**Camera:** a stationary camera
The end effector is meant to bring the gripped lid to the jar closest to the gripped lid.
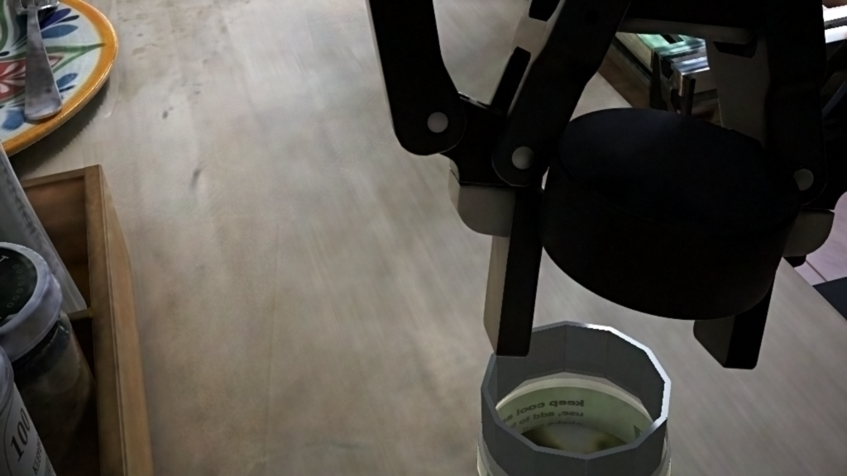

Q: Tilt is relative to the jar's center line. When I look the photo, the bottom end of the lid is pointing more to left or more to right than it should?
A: left

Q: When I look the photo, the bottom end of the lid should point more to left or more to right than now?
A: right

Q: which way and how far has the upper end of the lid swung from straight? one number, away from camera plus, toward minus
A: +4°

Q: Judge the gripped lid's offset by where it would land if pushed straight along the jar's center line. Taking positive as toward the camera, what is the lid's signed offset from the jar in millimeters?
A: -6.7 mm

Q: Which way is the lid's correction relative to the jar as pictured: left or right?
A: Left

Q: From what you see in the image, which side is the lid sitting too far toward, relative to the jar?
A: The right
